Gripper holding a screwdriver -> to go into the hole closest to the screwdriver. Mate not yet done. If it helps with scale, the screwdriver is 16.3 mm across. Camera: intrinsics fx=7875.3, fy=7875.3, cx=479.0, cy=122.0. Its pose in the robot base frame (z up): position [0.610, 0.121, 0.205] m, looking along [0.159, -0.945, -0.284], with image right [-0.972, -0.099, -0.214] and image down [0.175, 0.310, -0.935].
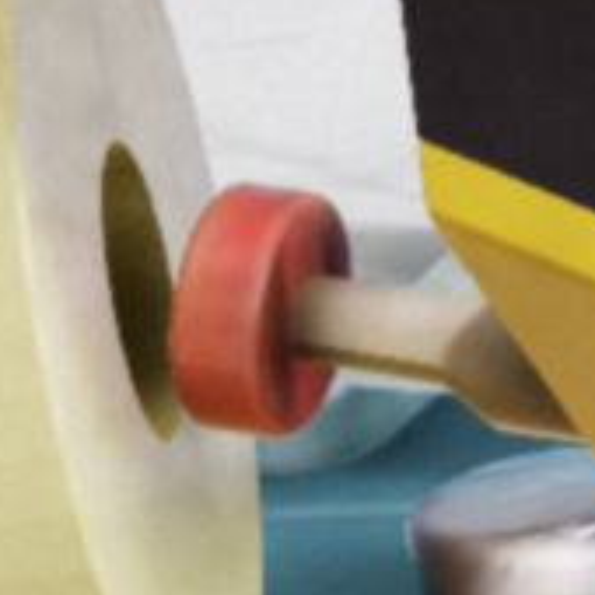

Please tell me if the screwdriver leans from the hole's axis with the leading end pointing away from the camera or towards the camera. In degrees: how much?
Away, 12 degrees
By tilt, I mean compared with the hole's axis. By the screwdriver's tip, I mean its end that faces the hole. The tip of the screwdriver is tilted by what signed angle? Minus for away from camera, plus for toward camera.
-12°
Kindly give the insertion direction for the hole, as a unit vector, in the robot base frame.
[1.00, 0.00, 0.00]
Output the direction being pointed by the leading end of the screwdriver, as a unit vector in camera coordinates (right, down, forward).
[-0.92, -0.14, 0.36]
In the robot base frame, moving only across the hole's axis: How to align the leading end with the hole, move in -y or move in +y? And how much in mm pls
-y, 2.2 mm
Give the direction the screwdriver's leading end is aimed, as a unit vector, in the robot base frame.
[0.93, -0.29, 0.23]
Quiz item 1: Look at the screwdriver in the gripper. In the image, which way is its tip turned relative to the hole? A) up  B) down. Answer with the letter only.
A
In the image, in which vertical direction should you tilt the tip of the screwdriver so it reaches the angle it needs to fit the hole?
Down
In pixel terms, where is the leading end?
(216, 302)
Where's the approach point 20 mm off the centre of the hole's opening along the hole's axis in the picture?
(436, 239)
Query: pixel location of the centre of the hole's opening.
(142, 291)
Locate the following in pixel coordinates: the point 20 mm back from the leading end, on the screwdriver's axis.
(498, 348)
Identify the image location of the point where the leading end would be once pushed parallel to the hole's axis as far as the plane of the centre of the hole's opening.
(141, 316)
